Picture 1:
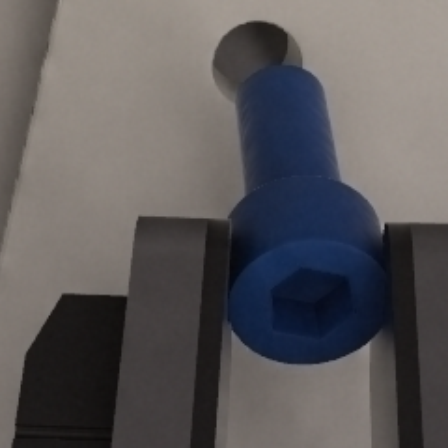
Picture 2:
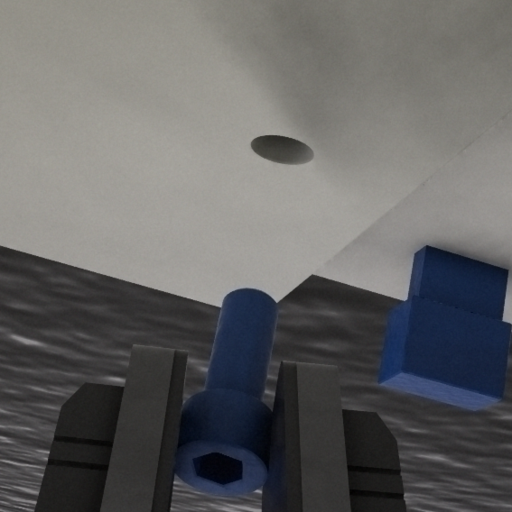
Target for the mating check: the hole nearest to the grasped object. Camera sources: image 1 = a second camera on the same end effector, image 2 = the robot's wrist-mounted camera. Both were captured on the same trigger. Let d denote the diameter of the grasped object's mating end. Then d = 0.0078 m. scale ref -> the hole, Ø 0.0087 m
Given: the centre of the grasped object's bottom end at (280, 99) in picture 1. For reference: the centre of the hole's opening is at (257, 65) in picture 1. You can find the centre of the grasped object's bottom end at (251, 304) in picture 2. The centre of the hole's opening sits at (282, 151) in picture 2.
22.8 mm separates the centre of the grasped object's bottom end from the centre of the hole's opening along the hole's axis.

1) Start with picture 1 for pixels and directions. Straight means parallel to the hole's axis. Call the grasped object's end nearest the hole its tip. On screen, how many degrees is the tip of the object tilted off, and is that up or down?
21.4°, up
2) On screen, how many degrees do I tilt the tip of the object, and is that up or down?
21.4°, down
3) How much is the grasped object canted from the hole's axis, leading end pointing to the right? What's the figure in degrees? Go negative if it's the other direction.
+0.7
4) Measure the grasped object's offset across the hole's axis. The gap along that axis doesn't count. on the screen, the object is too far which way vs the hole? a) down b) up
b
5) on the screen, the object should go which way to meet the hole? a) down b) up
a
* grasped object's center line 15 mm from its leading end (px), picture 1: (295, 206)
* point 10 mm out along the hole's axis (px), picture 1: (266, 87)
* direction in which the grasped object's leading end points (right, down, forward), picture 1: [-0.10, -0.58, 0.81]
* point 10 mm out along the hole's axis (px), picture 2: (269, 215)
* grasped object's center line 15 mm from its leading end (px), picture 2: (233, 392)
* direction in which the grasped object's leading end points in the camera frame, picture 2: [0.13, -0.72, 0.69]
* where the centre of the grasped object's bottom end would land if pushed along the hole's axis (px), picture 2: (281, 156)
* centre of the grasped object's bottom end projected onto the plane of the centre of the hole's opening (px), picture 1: (257, 49)
